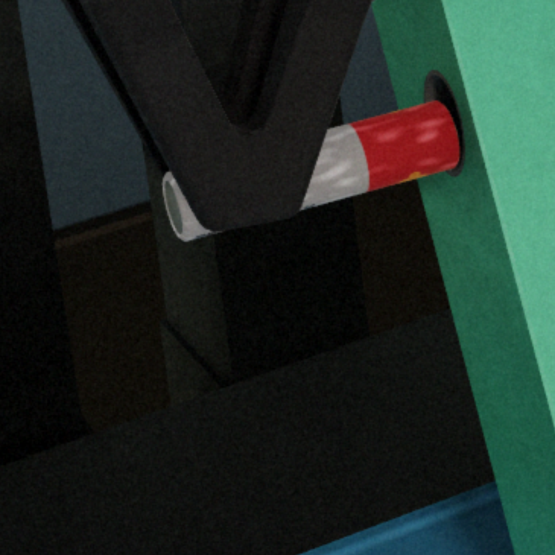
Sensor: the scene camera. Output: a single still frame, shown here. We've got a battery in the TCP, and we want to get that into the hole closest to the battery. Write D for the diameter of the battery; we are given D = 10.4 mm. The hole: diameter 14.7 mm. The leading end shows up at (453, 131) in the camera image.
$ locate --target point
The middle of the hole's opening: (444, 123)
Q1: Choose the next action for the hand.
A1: Swing the battery's back end 3 degrees up in the image, pivoting on its leading end. Shift the battery 5.2 mm farther from the camera. Then slide it straight in.
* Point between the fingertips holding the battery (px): (238, 212)
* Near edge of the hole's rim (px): (459, 119)
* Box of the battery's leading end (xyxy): [440, 98, 467, 165]
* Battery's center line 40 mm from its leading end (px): (198, 200)
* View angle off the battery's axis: 73 degrees
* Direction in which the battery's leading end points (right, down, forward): [0.94, -0.25, 0.23]
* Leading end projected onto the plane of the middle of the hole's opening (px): (457, 131)
